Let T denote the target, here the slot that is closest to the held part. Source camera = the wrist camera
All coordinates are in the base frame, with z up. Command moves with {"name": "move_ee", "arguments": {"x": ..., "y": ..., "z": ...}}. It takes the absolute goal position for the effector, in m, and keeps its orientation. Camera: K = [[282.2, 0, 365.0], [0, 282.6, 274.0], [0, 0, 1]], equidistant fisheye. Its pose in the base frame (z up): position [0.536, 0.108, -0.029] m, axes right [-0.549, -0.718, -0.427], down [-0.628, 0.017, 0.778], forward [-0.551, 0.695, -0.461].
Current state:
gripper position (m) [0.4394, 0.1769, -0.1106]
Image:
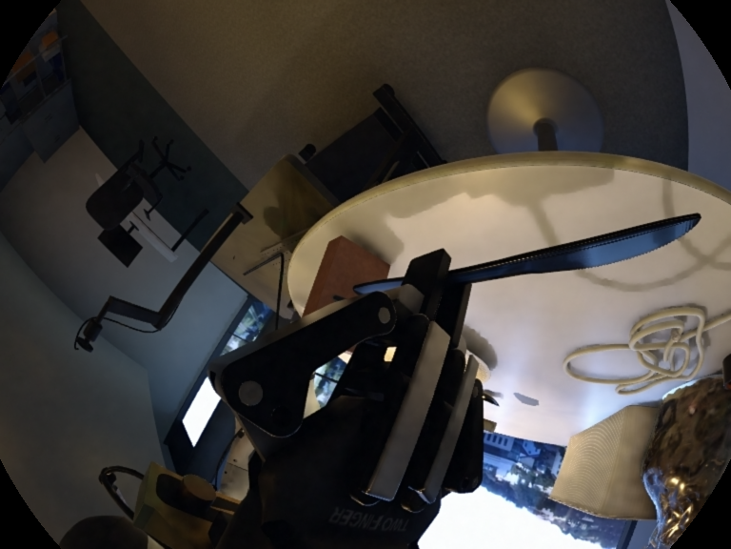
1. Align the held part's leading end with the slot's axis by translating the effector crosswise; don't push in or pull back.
{"name": "move_ee", "arguments": {"x": 0.4338, "y": 0.1757, "z": -0.1085}}

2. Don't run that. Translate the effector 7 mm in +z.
{"name": "move_ee", "arguments": {"x": 0.4394, "y": 0.1769, "z": -0.1036}}
